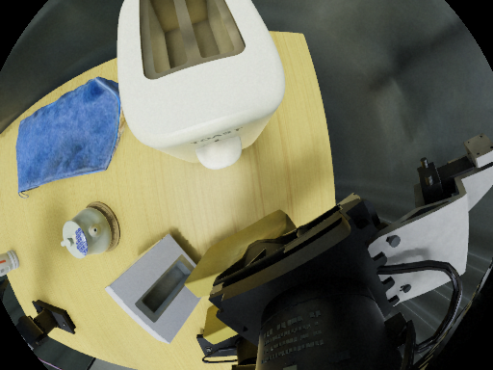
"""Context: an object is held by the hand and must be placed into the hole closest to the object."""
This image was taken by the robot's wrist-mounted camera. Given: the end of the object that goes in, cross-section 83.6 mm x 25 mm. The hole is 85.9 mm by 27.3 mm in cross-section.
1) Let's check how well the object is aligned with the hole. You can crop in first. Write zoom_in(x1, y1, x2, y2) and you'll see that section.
zoom_in(110, 150, 330, 370)
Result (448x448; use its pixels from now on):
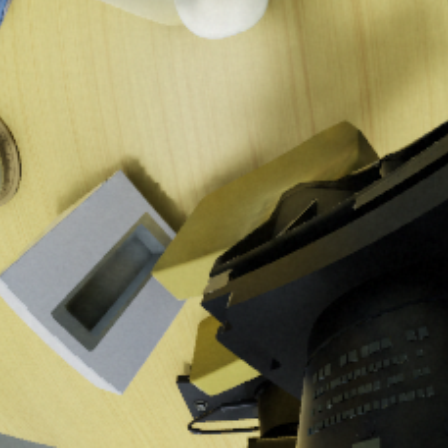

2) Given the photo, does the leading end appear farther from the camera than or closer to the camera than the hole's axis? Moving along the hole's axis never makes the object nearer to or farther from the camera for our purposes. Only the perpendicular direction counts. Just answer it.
farther

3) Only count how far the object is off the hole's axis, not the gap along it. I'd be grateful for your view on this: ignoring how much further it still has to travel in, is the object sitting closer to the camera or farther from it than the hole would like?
farther

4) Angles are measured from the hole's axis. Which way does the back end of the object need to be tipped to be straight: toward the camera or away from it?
The back end needs to be tipped toward the camera.

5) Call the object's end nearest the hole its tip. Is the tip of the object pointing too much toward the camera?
Yes

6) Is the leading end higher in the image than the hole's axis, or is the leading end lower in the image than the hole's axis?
higher

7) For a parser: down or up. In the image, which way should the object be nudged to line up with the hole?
down

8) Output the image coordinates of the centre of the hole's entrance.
(119, 277)

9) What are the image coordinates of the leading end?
(189, 245)

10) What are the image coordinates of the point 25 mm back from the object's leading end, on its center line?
(214, 235)

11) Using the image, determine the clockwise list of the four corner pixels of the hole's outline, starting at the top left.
(141, 222), (167, 250), (96, 338), (63, 306)

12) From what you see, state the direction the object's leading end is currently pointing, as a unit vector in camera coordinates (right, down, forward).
[-0.76, 0.52, 0.39]

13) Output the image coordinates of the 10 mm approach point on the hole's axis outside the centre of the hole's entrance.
(126, 275)

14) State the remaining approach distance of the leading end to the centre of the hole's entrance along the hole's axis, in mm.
Hard to tell at this size: about 15 to 42 mm. A closer look would settle it.

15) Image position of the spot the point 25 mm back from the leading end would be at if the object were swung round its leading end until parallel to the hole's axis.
(212, 236)

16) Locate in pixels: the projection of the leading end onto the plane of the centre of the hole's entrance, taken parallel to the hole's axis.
(166, 253)
